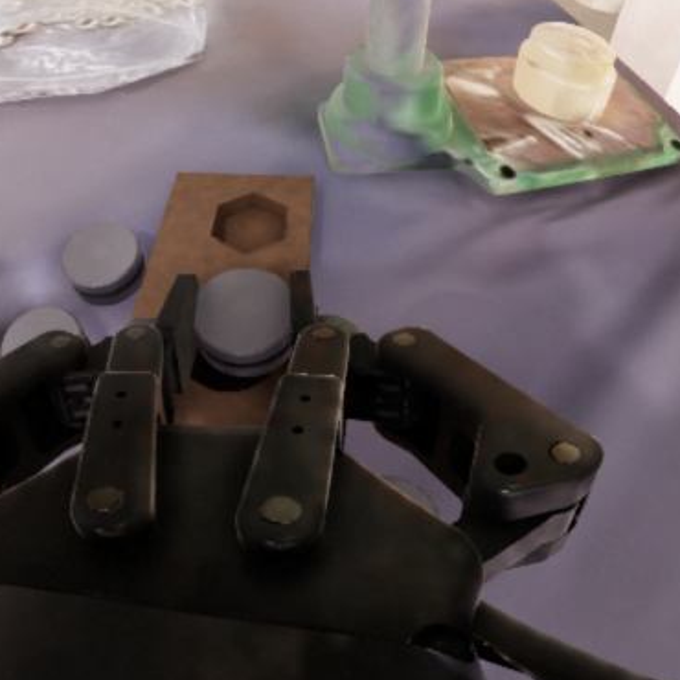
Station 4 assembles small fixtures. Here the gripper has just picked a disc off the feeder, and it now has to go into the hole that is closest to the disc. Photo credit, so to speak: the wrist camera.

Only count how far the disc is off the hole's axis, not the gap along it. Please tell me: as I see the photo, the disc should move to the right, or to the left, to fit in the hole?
To the left
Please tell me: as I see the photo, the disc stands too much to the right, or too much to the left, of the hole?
Too much to the right
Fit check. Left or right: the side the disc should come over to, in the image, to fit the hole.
Left
